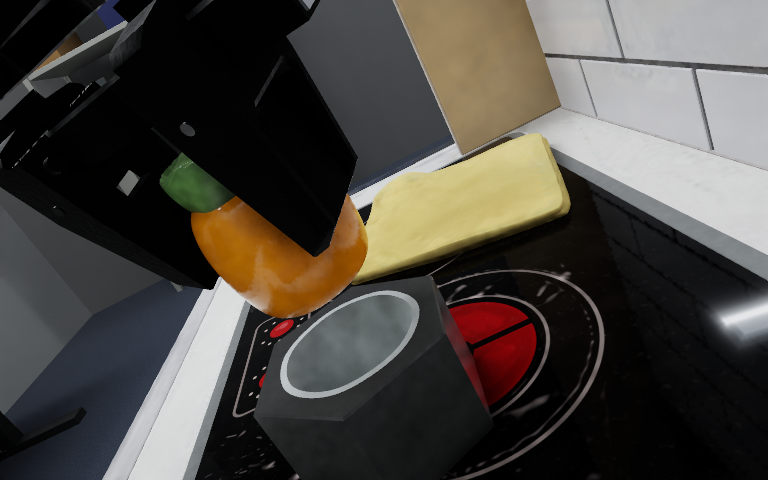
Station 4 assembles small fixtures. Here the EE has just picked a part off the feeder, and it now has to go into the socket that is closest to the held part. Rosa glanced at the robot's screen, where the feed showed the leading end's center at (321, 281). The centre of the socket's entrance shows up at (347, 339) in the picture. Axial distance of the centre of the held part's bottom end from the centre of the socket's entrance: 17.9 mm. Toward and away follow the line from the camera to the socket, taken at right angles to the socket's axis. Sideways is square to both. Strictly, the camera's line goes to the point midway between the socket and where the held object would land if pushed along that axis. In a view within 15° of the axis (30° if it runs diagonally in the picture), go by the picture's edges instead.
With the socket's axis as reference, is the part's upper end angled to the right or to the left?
left
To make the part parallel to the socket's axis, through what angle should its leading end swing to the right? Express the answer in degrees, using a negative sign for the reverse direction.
-5
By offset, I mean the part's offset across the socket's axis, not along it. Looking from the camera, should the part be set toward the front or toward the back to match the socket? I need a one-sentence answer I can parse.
It should be set toward the front.
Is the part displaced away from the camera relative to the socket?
Yes
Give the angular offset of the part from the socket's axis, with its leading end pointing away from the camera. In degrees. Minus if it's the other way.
2
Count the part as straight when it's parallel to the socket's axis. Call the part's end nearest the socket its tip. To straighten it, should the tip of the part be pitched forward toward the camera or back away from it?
The tip should be pitched forward toward the camera.
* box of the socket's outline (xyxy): [286, 294, 412, 392]
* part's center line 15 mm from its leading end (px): (289, 239)
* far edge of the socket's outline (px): (332, 313)
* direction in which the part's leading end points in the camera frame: [0.50, 0.76, 0.41]
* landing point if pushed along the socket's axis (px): (352, 332)
